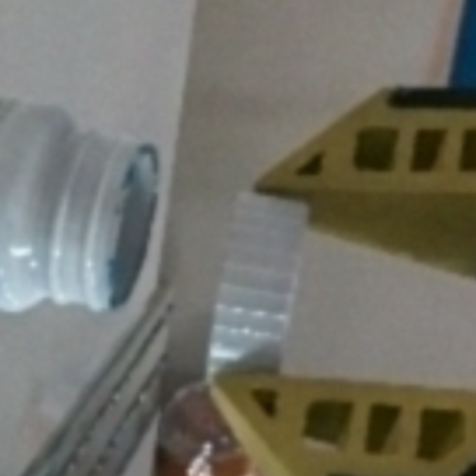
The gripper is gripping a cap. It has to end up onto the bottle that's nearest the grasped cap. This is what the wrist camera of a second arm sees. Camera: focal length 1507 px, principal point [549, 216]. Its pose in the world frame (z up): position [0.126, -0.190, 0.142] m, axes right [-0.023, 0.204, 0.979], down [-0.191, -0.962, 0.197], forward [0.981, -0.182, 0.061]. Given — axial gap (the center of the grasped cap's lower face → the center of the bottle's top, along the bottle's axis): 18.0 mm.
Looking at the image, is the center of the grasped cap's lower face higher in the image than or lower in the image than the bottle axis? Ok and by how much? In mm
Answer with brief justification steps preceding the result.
Leading end at [223, 286], bottle at [136, 227]
Gap along the axis ≈ 18.0 mm
Pushed straight on, it lands at [140, 270]
Its miss has a component of 41.5 px down in the image
Scale that way ≈ 4.72 px/mm
Offset = 41.5 / 4.72 = 8.8 mm
Answer: Lower, 8.8 mm
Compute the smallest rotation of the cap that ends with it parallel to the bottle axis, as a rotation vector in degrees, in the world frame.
[0, -6, 0]
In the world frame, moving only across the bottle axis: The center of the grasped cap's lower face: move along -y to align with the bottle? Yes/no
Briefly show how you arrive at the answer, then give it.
Move down in the image ≈ -8.8 mm, along [-0.25, -0.97, 0.00]
Move farther from the camera ≈ -14.2 mm, along [0.97, -0.25, 0.00]
y: -8.8 × -0.97 + -14.2 × -0.25 = 12.1 mm
Answer: No
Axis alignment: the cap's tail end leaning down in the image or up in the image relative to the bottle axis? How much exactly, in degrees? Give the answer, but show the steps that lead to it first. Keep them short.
Leading end at [223, 286]
10 mm back along its center line: [269, 293]
If it were straight, that would be at [268, 295]
The difference has a component of 1.4 px up in the image
At about 4.59 px/mm, that's 1.4 / 4.59 = 0.3 mm
Its tail end leans asin(0.3 / 10) = 2° that way, so its leading end points down in the image
Answer: Up, 2 deg
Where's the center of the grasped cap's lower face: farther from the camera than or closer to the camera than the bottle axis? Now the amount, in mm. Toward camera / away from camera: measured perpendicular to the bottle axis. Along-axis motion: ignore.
Hard to tell from this view: probably between 4.0 mm farther and 19.0 mm farther. A closer look or another angle would help.
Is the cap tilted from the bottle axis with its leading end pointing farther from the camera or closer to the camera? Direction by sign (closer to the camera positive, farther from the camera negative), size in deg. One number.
+6
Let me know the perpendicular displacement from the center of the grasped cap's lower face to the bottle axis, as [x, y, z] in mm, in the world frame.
[-11.5, 12.1, 0.0]
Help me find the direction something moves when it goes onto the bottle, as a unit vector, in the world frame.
[0.00, 0.00, -1.00]
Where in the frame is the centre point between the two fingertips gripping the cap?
[220, 286]
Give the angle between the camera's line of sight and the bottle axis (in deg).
79 deg
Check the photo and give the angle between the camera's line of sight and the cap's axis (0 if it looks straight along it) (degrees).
88 deg
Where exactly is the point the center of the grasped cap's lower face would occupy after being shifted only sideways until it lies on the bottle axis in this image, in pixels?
[222, 244]
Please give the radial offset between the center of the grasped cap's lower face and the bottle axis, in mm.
16.7 mm
